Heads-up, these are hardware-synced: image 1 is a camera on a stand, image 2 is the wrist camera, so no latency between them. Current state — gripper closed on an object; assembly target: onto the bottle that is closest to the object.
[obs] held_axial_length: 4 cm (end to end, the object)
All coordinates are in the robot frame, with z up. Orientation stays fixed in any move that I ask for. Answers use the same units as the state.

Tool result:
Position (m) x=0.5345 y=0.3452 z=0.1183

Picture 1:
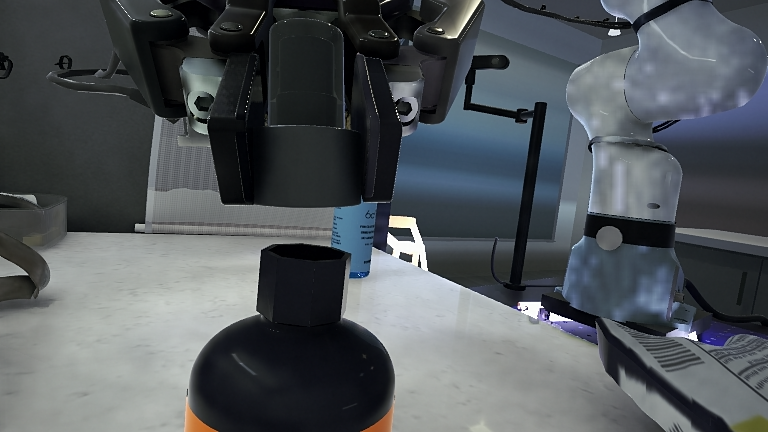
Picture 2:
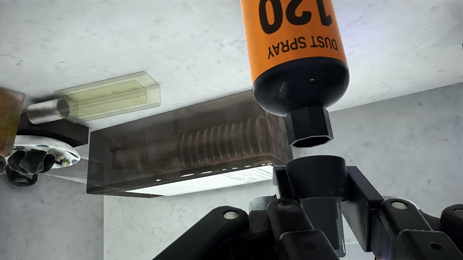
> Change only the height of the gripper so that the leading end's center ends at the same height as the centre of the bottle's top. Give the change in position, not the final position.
x=0.0000 y=0.0000 z=-0.0107
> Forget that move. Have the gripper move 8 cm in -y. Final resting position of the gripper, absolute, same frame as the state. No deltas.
x=0.5345 y=0.2652 z=0.1183
